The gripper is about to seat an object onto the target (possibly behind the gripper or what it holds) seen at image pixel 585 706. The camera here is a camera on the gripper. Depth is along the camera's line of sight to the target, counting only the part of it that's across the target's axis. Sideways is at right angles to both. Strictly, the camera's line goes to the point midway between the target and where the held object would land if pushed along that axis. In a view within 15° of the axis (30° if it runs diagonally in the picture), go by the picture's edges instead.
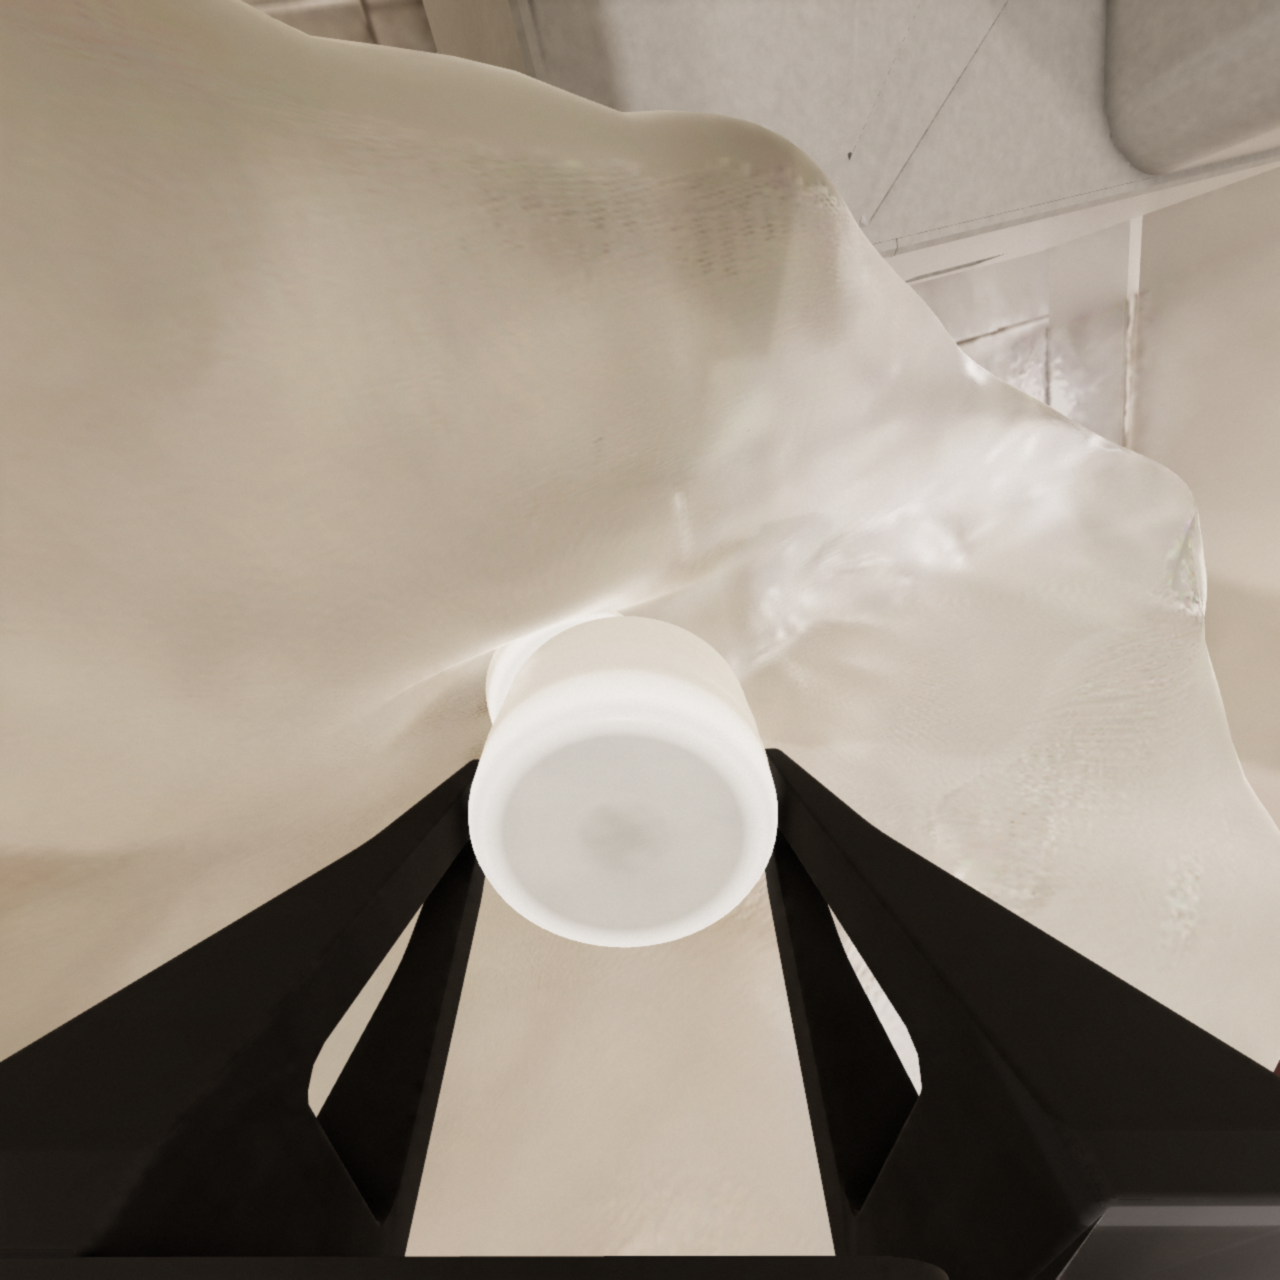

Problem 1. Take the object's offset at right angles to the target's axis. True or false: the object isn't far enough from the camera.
True
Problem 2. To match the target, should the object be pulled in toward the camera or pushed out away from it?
Pushed out
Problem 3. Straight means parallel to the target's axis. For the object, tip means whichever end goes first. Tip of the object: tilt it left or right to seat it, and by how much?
Left by 17°
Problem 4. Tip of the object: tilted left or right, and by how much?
Right by 17°
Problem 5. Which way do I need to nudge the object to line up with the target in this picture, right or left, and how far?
Left, 6 mm
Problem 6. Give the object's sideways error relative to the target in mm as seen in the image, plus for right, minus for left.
+6 mm
